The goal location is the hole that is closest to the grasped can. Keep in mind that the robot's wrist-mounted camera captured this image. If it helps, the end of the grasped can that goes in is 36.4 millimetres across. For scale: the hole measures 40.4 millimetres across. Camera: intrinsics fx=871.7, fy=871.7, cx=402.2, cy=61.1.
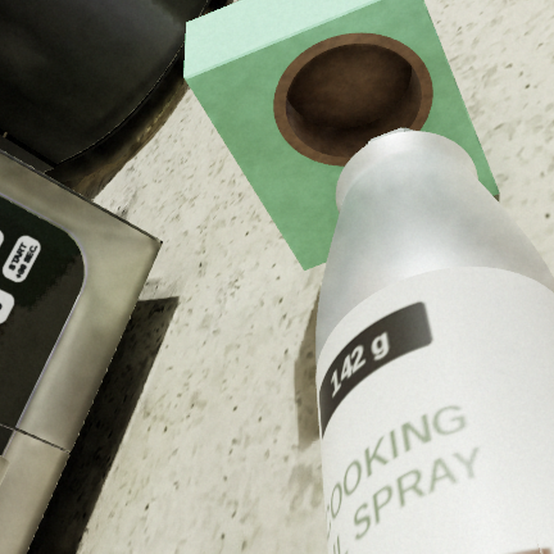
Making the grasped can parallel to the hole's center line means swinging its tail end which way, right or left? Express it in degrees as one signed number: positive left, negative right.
-1.8
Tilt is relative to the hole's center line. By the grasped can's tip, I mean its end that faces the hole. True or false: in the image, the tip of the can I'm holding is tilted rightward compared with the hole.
True
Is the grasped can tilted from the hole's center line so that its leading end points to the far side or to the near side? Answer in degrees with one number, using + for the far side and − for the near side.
+3.3
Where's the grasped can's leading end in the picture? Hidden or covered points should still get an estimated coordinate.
(400, 167)
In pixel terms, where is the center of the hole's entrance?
(354, 102)
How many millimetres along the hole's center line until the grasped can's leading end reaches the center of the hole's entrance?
34 mm
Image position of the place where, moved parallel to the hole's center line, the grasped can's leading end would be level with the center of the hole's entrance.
(380, 95)
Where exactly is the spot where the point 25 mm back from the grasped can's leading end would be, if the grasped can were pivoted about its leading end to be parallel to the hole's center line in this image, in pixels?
(419, 232)
